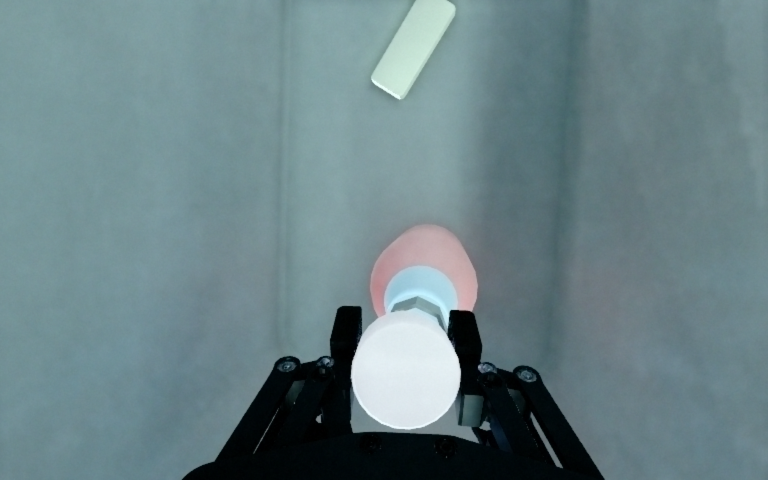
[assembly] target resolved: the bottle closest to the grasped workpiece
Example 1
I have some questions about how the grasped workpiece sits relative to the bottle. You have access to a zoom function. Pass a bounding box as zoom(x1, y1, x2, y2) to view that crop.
zoom(310, 270, 480, 440)
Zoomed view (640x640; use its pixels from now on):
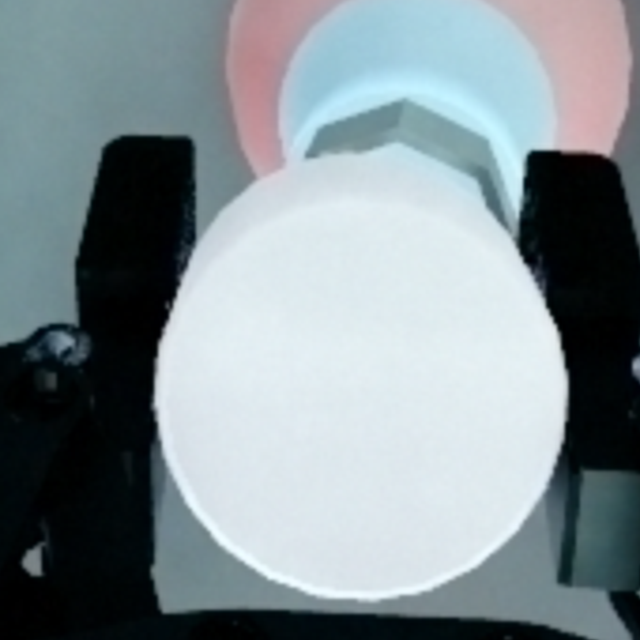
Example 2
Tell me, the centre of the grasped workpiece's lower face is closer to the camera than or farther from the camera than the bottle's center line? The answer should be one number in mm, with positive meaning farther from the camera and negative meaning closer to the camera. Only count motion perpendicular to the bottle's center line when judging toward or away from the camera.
-0.2
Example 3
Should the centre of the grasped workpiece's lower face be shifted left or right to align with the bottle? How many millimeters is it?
1.6 mm right
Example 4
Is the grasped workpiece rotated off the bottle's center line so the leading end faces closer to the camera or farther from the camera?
farther
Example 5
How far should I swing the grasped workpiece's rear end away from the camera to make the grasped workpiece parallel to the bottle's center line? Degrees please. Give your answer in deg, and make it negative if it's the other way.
6
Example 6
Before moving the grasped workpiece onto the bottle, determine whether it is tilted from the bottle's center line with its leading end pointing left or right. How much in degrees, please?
4° left
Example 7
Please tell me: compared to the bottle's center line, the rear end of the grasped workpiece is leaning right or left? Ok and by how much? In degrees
4° right
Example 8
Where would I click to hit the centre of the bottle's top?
x=391, y=253
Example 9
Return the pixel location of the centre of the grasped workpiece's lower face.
x=356, y=335
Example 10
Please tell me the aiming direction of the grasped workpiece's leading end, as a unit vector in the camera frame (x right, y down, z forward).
[0.03, 0.01, 1.00]
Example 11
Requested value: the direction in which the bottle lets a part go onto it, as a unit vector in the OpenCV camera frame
[0.12, -0.08, 0.99]
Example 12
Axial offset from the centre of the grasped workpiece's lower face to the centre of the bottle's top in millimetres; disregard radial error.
23.6 mm
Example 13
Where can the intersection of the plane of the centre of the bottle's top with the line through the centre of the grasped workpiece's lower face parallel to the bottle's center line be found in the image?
x=375, y=248
